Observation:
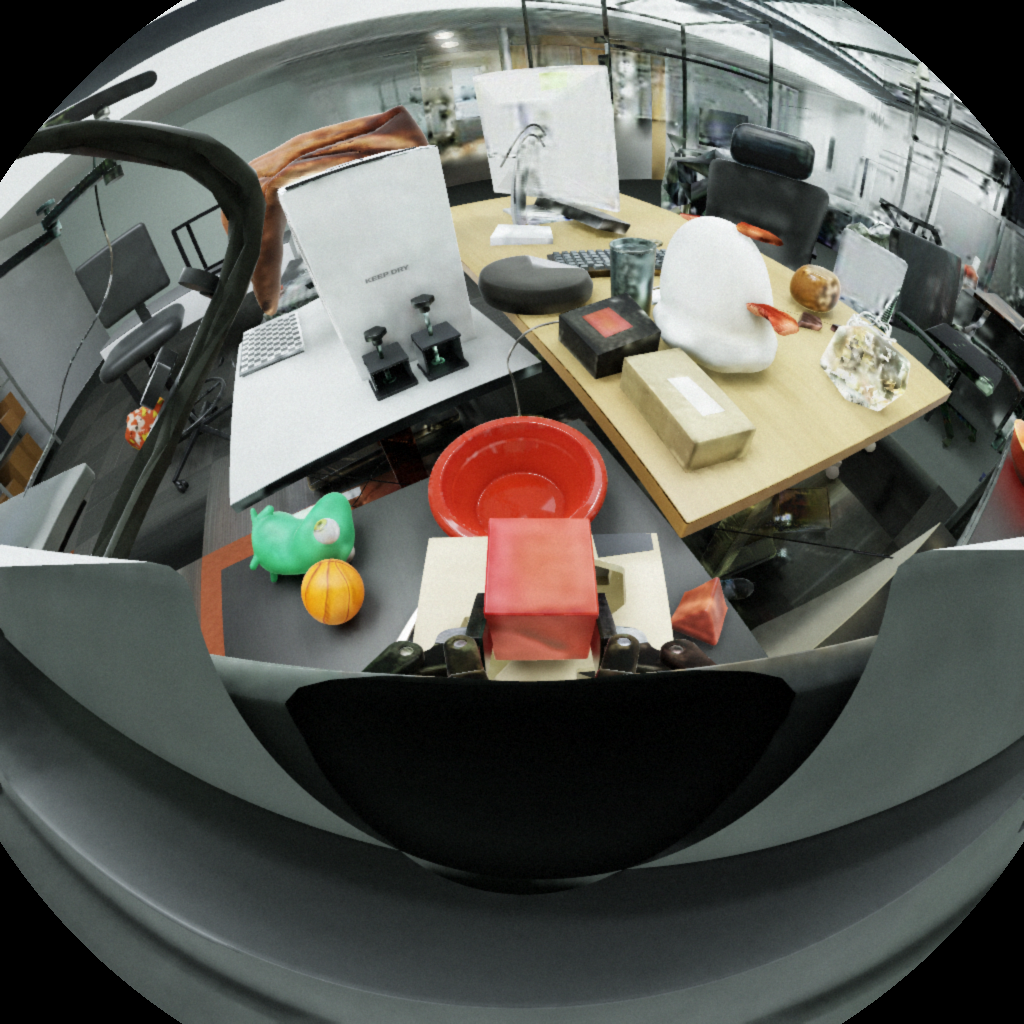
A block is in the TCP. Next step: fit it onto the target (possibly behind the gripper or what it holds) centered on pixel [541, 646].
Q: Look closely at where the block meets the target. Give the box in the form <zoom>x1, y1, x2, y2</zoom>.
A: <zoom>320, 440, 800, 920</zoom>
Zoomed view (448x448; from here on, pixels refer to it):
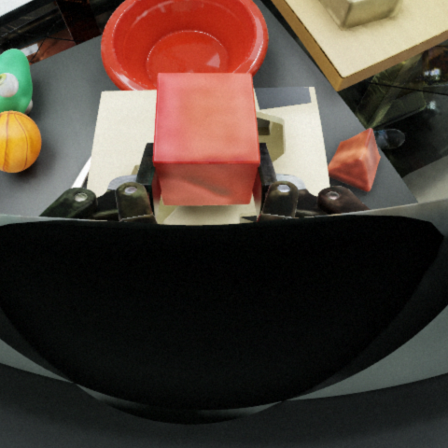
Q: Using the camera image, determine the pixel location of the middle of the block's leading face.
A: [206, 164]
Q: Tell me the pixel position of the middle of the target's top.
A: [207, 192]
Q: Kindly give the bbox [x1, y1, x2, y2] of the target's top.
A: [71, 85, 341, 309]
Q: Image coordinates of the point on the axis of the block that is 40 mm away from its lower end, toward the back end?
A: [203, 130]
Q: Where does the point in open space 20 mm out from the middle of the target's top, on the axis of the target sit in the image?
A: [205, 180]
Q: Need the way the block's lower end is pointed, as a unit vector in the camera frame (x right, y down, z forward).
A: [0.09, 0.61, 0.79]
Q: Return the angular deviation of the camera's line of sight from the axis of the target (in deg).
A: 18 degrees
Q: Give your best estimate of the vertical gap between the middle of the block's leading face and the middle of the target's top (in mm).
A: 15 mm
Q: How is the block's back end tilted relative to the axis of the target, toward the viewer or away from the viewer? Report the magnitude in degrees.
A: away, 1 degree
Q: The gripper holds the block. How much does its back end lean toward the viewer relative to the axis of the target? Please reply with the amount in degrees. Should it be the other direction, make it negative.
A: -1
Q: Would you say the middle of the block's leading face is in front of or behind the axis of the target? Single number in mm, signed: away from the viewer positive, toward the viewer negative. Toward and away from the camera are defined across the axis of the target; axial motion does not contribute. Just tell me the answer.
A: 11
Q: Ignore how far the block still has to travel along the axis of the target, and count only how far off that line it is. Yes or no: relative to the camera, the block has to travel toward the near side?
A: Yes
